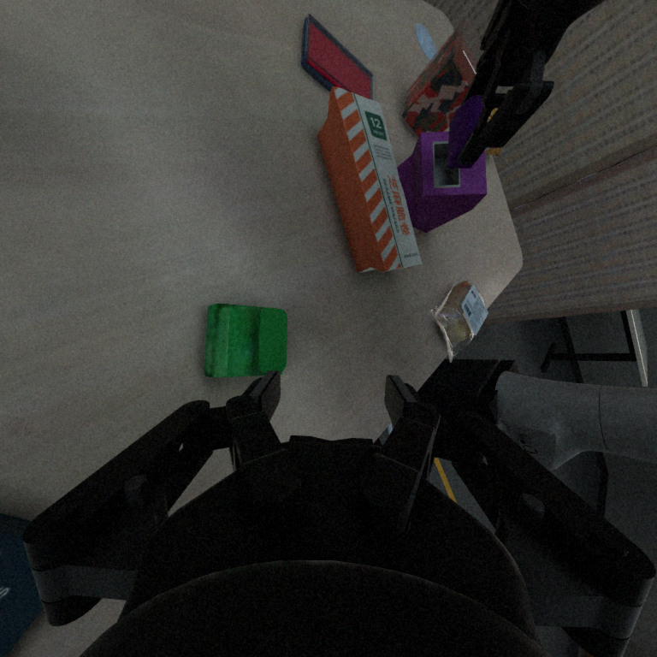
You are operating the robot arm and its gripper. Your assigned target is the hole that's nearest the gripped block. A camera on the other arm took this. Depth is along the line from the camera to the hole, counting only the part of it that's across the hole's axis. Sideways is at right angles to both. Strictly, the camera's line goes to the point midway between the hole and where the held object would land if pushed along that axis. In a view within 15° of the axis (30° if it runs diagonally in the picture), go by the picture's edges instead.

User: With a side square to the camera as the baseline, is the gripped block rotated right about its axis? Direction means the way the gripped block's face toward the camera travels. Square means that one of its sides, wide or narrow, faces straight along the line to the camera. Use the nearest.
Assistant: Yes
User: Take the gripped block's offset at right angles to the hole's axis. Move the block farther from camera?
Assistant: Yes
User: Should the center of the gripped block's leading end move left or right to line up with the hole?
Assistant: Left
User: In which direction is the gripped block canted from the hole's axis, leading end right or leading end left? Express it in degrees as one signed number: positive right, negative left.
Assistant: 1.7
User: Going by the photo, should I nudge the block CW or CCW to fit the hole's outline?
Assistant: Nudge it 5.3° CCW.
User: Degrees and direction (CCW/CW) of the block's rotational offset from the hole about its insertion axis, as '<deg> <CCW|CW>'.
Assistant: 5.3 CW
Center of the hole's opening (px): x=446, y=164
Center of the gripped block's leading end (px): x=460, y=146
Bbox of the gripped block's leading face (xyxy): [446, 124, 473, 169]
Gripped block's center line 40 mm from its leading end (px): x=477, y=115
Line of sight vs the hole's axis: 44.4 degrees
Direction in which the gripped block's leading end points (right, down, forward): [0.08, 0.09, 0.99]
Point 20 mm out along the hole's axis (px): x=453, y=152
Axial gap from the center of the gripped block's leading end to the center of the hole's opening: 34 mm
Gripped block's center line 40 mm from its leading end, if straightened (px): x=478, y=115
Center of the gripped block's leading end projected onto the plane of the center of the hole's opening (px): x=448, y=167
